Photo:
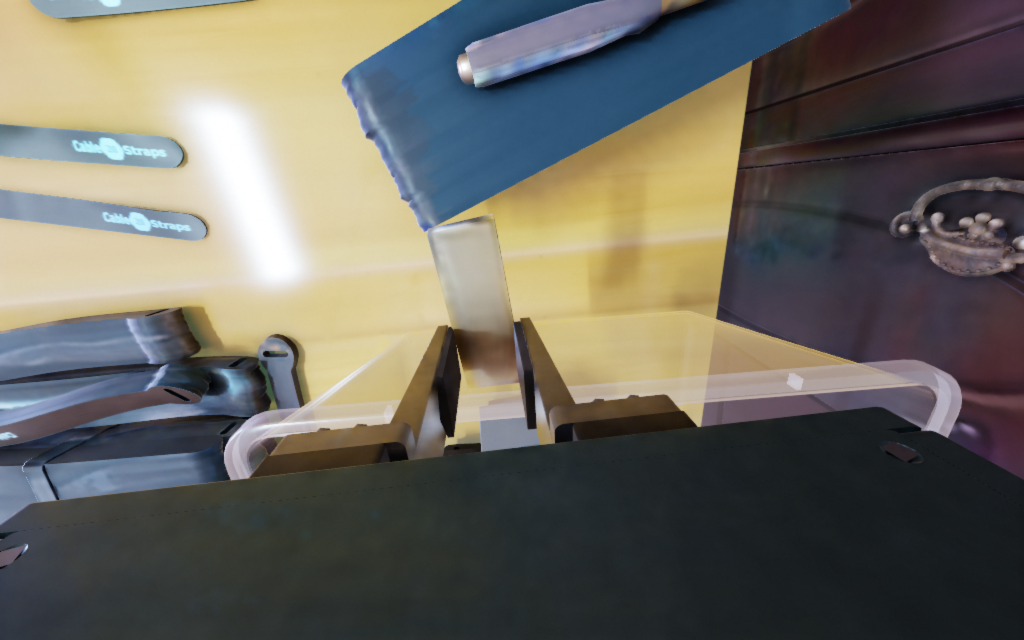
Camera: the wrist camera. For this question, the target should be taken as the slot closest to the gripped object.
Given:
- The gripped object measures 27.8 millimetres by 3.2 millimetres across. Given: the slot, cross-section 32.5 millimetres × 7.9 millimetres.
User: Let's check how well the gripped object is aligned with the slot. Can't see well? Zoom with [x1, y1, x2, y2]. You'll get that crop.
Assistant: [360, 210, 680, 530]
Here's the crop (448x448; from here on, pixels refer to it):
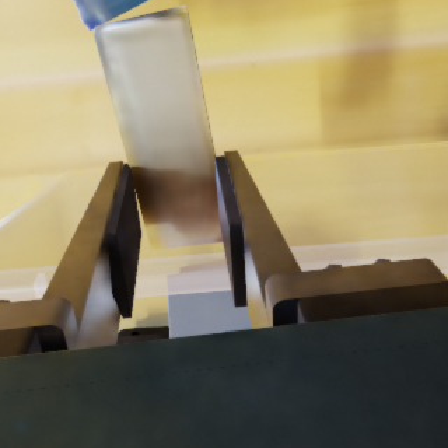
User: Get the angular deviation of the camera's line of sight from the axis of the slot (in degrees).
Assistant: 23
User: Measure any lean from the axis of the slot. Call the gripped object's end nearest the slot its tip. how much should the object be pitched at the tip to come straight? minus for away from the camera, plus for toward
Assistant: -4°
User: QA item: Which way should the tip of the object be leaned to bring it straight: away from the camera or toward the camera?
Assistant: The tip should be leaned 4° away from the camera.
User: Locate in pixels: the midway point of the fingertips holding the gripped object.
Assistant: (177, 193)
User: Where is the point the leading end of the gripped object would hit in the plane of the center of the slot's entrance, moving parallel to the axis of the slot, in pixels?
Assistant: (224, 332)
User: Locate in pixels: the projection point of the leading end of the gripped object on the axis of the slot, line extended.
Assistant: (185, 253)
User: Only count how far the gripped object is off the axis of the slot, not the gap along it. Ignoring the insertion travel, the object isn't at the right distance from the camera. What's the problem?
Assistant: It's too far from the camera.
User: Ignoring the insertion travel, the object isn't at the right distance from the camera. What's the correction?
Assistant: Bring it closer to the camera.
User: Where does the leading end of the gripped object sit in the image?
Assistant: (191, 243)
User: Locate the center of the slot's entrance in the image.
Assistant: (220, 340)
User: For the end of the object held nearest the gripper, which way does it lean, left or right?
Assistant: right
